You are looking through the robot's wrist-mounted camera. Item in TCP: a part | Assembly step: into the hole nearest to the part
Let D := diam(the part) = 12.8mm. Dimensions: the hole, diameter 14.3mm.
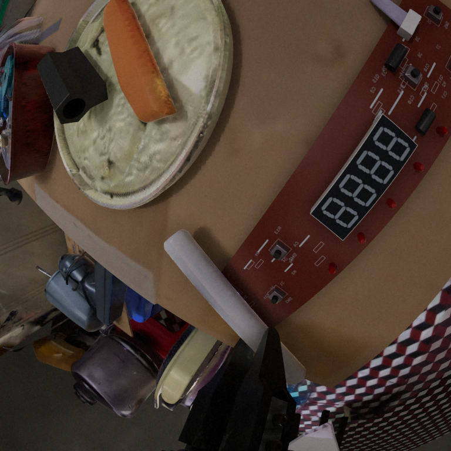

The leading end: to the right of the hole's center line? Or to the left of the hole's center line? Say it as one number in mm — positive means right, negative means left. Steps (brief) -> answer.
Leading end at (173, 236), hole at (74, 108)
Gap along the axis ≈ 91.6 mm
Pushed straight in, it lands at (85, 107)
Its miss has a component of 10.5 px right
Scale that way ≈ 1.77 px/mm
Offset = 10.5 / 1.77 = 5.9 mm
Answer: +5.9
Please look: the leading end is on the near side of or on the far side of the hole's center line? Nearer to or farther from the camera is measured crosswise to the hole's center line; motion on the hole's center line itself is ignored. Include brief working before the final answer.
Leading end at (173, 236), hole at (74, 108)
Gap along the axis ≈ 91.6 mm
Pushed straight in, it lands at (85, 107)
Its miss has a component of 5.0 px to the far side
Scale that way ≈ 1.17 px/mm
Offset = 5.0 / 1.17 = 4.3 mm
Answer: Far side
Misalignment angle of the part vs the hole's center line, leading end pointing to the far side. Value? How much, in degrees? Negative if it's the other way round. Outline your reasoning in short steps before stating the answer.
Leading end at (173, 236)
50 mm back along its center line: (243, 319)
If it were straight, that would be at (242, 320)
The difference has a component of 0.5 px to the far side
At about 0.79 px/mm, that's 0.5 / 0.79 = 0.6 mm
Its rear end leans asin(0.6 / 50) = 1° that way, so its leading end points to the near side
Answer: -1
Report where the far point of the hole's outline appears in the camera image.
(78, 115)
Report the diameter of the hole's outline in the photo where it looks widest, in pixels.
26
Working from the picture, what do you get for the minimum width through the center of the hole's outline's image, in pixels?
17
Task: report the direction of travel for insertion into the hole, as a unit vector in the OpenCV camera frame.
[-0.62, -0.79, 0.00]
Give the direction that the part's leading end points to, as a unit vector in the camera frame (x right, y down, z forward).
[-0.62, -0.78, -0.01]
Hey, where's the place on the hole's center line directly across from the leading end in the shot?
(161, 243)
